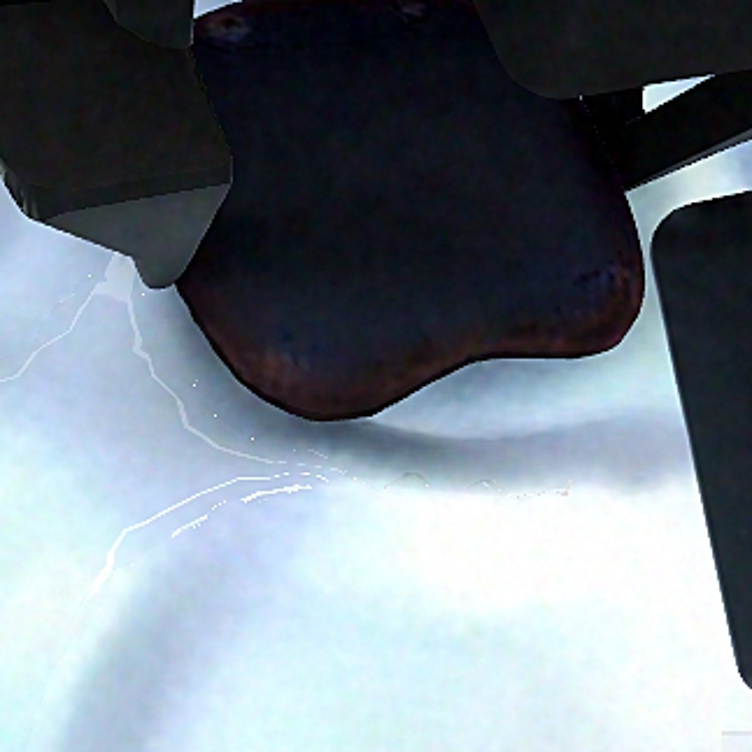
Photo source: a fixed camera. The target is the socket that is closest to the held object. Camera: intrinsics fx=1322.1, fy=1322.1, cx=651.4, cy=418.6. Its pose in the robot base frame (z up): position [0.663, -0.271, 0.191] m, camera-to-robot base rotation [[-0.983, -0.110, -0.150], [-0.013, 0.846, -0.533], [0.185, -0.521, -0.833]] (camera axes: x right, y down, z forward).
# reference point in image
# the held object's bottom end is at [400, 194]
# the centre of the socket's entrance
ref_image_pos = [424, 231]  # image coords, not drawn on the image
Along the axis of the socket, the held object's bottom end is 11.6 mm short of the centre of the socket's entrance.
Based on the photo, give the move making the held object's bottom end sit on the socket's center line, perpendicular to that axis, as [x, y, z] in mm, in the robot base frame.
[-4.2, -2.5, 0.0]
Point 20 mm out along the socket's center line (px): [430, 150]
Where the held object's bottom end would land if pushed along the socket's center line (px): [398, 239]
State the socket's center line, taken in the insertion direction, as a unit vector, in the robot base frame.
[0.00, 0.00, -1.00]
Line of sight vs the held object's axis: 36°
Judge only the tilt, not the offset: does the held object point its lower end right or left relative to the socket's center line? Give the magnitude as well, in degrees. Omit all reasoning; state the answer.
10° left
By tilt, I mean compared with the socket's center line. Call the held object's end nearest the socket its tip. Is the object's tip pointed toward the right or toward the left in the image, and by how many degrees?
Toward the left, 10°
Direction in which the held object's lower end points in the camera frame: [-0.36, 0.41, 0.84]
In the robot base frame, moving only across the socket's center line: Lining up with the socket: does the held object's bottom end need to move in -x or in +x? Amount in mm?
4.2 mm -x
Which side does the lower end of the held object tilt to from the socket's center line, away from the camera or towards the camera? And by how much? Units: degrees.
6° away
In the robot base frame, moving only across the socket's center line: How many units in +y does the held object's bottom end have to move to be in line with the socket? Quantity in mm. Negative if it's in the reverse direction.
-2.5
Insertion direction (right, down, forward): [-0.19, 0.52, 0.83]
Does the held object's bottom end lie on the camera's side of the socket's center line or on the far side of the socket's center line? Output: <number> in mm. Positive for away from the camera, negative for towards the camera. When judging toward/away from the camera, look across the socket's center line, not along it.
-2.2
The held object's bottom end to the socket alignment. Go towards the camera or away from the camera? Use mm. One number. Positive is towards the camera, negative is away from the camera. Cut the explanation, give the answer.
-2.2
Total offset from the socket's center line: 4.9 mm
